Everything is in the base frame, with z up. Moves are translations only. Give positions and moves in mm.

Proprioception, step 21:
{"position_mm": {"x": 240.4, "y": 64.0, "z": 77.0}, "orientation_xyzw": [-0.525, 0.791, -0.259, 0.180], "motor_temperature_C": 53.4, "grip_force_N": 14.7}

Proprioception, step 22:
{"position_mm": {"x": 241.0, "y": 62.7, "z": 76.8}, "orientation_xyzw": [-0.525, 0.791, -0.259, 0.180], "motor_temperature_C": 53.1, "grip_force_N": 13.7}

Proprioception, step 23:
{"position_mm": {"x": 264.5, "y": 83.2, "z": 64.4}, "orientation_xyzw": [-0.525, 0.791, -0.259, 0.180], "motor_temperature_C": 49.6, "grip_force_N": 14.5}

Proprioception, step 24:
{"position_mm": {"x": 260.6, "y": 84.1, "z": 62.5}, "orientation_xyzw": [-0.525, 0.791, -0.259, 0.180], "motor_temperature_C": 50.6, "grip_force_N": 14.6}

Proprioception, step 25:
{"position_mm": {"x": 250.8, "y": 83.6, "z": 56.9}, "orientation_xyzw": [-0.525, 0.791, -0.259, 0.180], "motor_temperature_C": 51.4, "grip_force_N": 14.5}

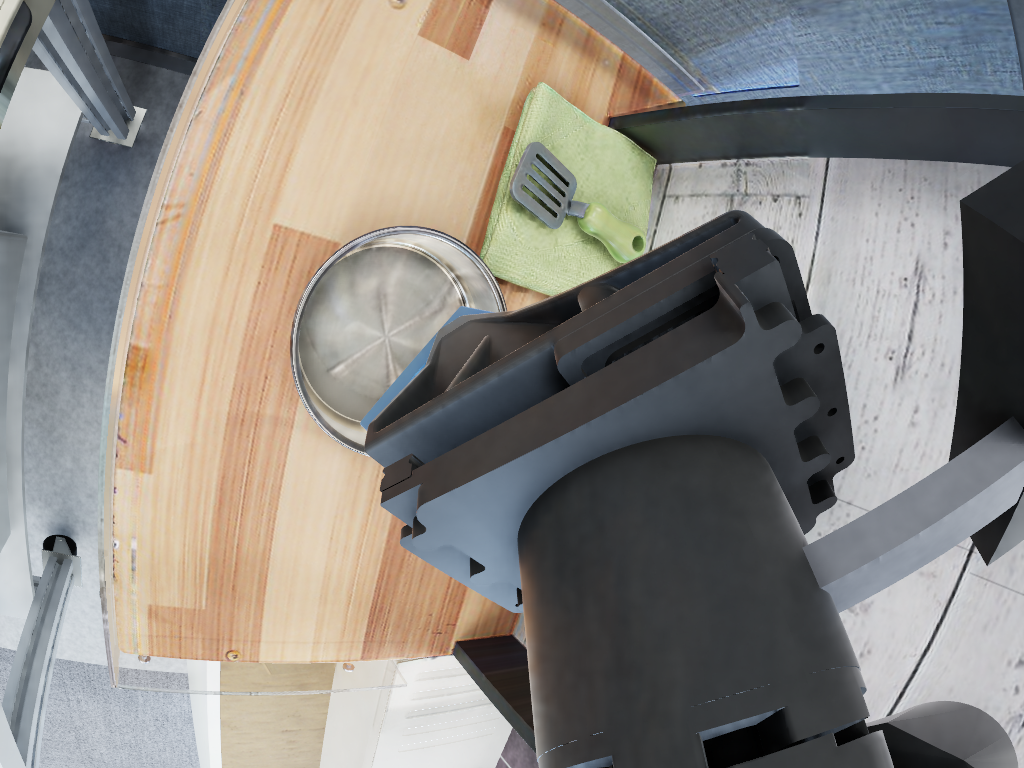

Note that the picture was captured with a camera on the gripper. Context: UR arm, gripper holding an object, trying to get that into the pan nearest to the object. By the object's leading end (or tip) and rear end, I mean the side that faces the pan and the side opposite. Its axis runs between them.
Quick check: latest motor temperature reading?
51.4 C
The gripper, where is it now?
{"x": 250.8, "y": 83.6, "z": 56.9}
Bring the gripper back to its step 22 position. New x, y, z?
{"x": 241.0, "y": 62.7, "z": 76.8}
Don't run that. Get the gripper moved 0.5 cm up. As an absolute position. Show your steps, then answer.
Now at {"x": 250.8, "y": 83.6, "z": 56.9}
Move by {"x": 0.0, "y": 0.0, "z": 5.0}
x: 250.8 + 0.0 = 250.8
y: 83.6 + 0.0 = 83.6
z: 56.9 + 5.0 = 61.9
Final answer: {"x": 250.8, "y": 83.6, "z": 61.9}
